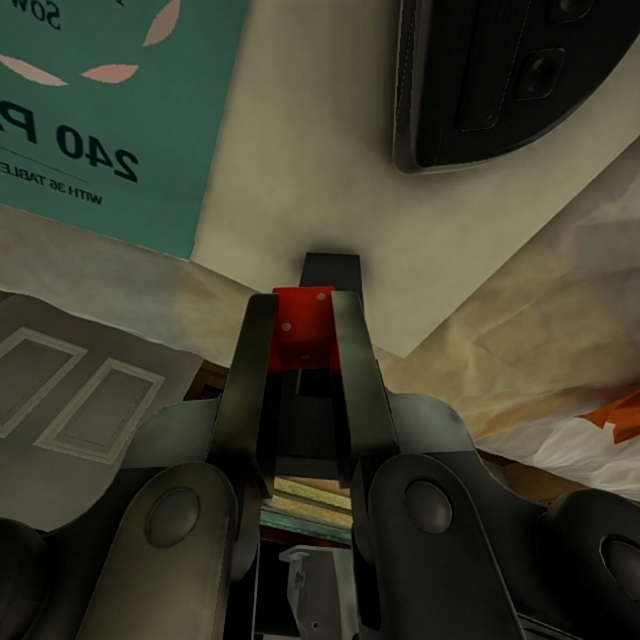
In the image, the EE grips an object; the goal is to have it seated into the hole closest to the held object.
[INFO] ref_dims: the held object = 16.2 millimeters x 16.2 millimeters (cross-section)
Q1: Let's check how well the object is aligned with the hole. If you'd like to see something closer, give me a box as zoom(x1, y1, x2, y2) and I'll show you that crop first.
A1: zoom(200, 280, 390, 470)
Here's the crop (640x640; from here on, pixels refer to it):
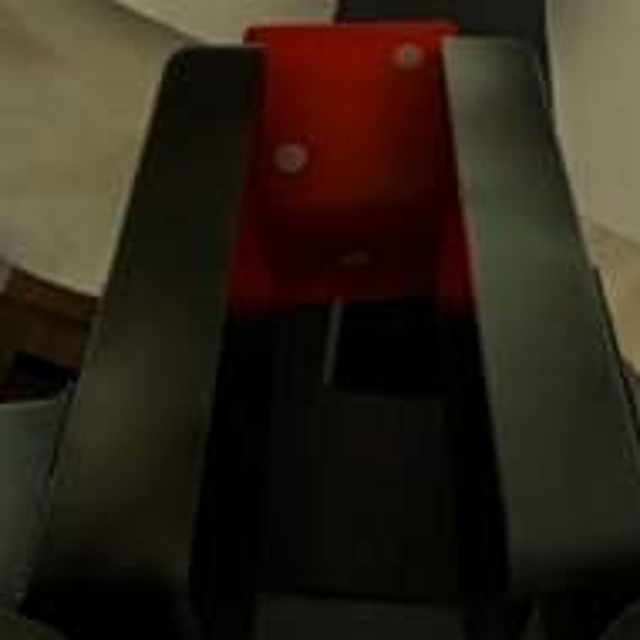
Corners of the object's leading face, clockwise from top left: (263, 138), (442, 134), (456, 300), (255, 307)
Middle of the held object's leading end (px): (354, 215)
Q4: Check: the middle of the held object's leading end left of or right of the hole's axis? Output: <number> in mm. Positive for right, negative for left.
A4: -6.2
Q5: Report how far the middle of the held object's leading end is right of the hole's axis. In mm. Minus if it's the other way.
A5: -6.2
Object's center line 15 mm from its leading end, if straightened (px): (351, 76)
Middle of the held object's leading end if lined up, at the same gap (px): (426, 185)
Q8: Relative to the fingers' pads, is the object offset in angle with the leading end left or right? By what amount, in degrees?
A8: 0°
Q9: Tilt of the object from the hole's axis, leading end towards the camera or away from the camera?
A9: Away
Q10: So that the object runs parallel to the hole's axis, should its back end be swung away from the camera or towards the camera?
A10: Away
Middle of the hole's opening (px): (420, 316)
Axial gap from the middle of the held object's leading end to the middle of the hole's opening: 18.9 mm
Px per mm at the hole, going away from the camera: 8.0
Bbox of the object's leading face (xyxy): [255, 134, 456, 307]
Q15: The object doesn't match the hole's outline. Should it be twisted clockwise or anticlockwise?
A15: clockwise
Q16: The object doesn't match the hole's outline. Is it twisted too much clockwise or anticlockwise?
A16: anticlockwise
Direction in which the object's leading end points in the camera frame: [-0.03, 0.55, 0.83]
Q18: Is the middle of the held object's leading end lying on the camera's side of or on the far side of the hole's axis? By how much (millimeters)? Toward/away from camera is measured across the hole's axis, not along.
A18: Camera's side, 3.7 mm
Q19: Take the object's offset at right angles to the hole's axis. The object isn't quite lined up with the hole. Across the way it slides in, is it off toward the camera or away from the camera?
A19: toward
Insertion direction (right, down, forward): [-0.02, 0.74, 0.67]
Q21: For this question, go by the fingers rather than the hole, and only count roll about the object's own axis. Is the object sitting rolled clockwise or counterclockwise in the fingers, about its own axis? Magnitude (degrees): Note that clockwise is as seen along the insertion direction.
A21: Counterclockwise, 1°
